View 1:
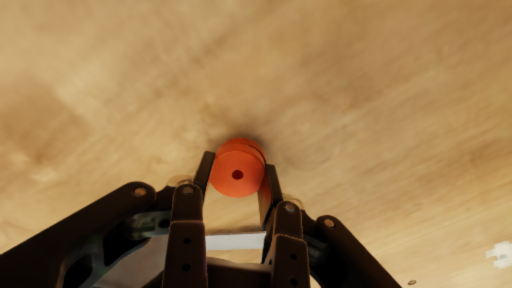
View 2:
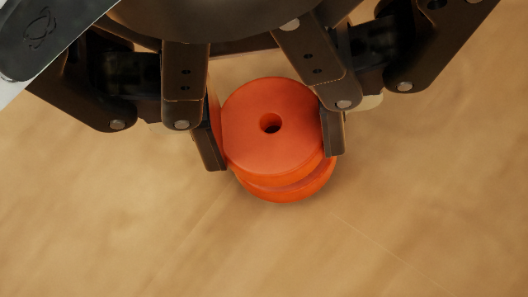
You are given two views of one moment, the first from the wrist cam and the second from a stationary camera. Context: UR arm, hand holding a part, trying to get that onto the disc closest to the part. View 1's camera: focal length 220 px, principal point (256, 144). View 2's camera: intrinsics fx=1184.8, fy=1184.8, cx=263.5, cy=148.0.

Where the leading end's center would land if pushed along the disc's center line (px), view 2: (275, 140)
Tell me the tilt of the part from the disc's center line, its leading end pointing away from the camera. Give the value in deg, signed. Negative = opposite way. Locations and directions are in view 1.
+1
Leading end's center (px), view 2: (274, 137)
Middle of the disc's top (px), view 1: (240, 167)
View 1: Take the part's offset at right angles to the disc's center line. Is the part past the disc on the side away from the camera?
No
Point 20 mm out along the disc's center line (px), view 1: (239, 185)
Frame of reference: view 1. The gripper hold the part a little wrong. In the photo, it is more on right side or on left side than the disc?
Left side
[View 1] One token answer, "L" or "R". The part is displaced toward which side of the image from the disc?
L
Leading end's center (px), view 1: (237, 167)
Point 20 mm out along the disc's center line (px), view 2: (274, 119)
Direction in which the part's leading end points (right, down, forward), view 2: [0.11, 0.40, 0.91]
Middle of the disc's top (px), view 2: (281, 143)
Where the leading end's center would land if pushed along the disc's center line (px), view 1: (238, 165)
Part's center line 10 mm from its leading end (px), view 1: (237, 175)
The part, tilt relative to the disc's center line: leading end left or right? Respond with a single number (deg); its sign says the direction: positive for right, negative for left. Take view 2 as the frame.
-1
